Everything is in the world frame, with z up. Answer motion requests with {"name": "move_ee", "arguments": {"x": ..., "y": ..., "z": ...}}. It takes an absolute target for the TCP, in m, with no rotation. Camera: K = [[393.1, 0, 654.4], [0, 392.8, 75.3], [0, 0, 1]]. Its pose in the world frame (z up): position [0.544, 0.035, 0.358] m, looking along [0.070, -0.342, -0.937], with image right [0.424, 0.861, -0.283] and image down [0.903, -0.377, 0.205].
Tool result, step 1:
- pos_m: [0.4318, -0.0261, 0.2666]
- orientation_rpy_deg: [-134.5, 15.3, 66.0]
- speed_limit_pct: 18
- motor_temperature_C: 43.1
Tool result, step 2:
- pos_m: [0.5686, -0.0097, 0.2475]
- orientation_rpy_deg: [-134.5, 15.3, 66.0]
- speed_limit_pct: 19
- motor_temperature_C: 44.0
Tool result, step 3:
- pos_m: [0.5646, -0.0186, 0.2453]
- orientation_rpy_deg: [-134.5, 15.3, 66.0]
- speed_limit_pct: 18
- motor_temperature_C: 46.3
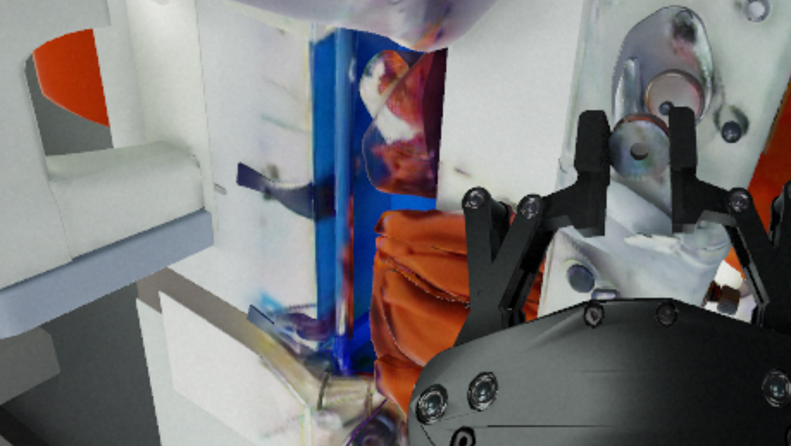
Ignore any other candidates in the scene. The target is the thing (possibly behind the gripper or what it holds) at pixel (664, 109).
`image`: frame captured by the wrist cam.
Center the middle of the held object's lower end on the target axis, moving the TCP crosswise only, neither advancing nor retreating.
{"name": "move_ee", "arguments": {"x": 0.5627, "y": -0.0174, "z": 0.2453}}
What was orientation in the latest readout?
[-134.5, 15.3, 66.0]
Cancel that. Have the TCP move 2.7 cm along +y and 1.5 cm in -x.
{"name": "move_ee", "arguments": {"x": 0.5496, "y": 0.0084, "z": 0.2453}}
